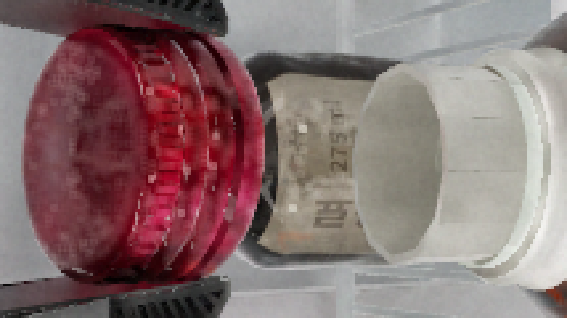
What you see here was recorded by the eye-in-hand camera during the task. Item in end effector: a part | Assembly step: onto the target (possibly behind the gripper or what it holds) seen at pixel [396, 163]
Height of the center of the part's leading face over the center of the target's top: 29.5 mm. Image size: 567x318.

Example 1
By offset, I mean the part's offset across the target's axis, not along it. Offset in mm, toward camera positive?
-10 mm

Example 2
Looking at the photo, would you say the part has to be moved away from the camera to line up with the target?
No

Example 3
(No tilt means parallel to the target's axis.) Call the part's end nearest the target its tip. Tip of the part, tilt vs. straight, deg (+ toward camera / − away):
-14°

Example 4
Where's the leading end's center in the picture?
[196, 156]

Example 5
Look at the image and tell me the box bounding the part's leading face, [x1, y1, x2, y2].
[130, 34, 270, 279]

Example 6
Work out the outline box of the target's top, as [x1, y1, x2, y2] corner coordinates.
[352, 62, 448, 264]

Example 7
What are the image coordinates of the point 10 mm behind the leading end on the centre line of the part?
[136, 154]

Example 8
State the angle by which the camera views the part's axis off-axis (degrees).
57

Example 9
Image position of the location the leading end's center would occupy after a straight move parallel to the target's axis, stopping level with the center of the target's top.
[369, 159]

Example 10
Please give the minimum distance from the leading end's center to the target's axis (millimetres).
10
